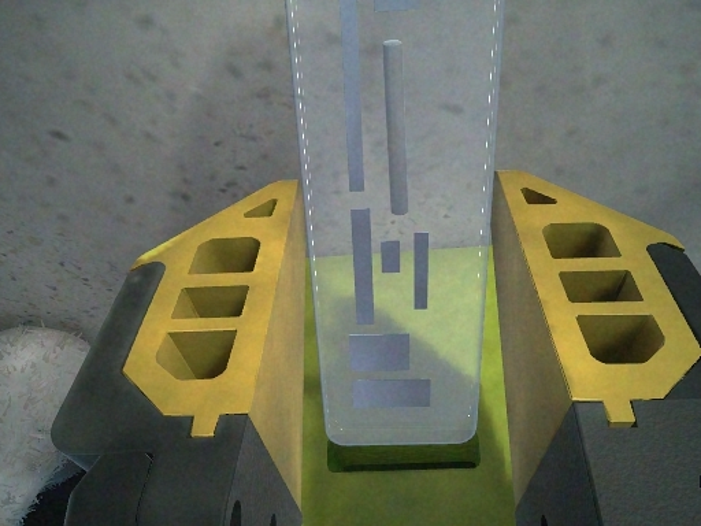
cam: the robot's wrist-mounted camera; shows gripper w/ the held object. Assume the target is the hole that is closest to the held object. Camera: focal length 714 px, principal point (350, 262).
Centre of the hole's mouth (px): (402, 450)
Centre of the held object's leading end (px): (400, 436)
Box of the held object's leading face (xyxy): [332, 425, 470, 448]
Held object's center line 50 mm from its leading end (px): (397, 270)
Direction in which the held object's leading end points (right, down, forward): [0.05, 0.84, 0.54]
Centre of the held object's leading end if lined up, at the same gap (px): (399, 435)
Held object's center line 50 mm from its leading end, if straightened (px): (381, 350)
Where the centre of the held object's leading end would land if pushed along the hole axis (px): (404, 452)

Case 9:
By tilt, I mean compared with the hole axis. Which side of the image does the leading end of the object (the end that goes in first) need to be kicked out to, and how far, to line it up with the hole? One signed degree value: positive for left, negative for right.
-8°

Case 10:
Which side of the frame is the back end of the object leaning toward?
Right

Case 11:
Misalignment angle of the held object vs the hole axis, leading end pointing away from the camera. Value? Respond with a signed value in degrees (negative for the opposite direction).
-24

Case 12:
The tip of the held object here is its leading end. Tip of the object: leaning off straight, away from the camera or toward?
Toward

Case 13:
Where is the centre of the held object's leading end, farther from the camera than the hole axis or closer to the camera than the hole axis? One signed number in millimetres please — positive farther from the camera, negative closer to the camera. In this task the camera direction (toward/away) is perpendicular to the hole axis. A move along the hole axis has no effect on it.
-0.4
